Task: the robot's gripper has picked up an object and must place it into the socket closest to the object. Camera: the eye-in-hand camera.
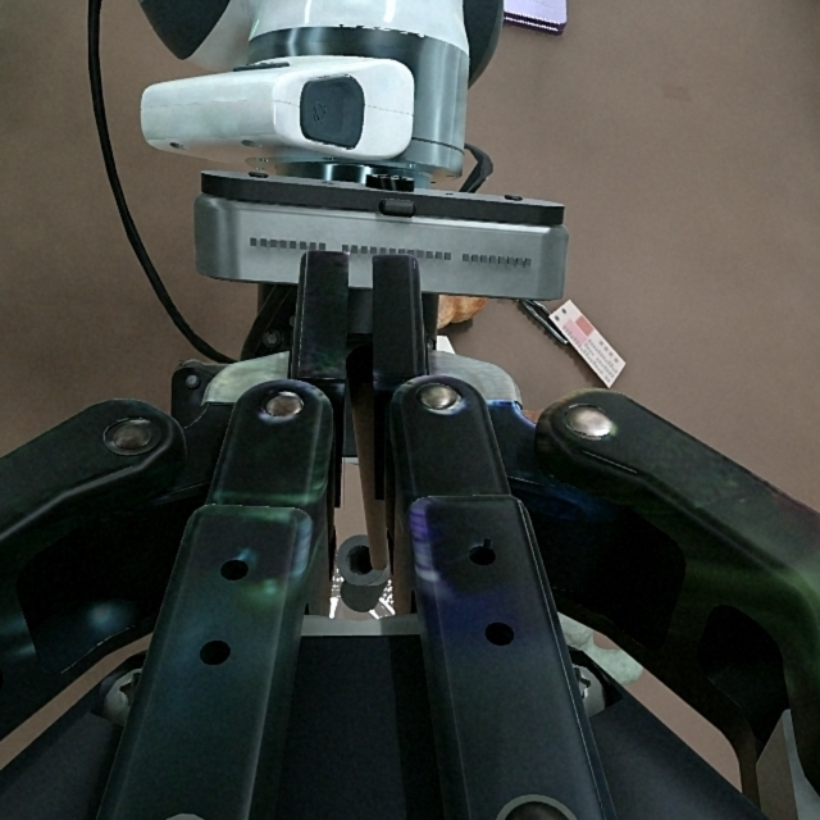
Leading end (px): x=379, y=562
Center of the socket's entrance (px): x=360, y=560
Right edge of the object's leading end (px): x=388, y=562
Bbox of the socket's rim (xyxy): [346, 545, 375, 575]
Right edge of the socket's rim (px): x=375, y=560
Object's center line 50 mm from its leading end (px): x=377, y=534
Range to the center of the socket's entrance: 33.8 cm
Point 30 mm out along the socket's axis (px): x=350, y=557
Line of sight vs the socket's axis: 7 degrees
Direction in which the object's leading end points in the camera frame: [-0.02, 0.31, 0.95]
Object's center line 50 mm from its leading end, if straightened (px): x=362, y=557
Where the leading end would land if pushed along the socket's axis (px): x=387, y=564

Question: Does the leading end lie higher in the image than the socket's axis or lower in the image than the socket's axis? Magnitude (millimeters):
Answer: Lower, 1.5 mm

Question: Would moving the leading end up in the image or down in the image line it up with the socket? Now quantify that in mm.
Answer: Up, 1.5 mm

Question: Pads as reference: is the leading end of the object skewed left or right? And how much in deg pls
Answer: Right, 1 degree

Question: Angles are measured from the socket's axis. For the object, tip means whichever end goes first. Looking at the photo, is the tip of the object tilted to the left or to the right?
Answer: To the left.

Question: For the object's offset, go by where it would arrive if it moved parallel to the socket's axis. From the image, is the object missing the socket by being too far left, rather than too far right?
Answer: No

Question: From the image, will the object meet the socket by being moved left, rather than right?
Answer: Yes

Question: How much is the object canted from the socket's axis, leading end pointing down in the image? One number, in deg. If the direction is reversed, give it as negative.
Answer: 7

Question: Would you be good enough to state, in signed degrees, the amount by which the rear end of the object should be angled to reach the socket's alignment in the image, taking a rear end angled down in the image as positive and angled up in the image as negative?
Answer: +7°
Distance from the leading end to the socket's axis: 9.9 mm
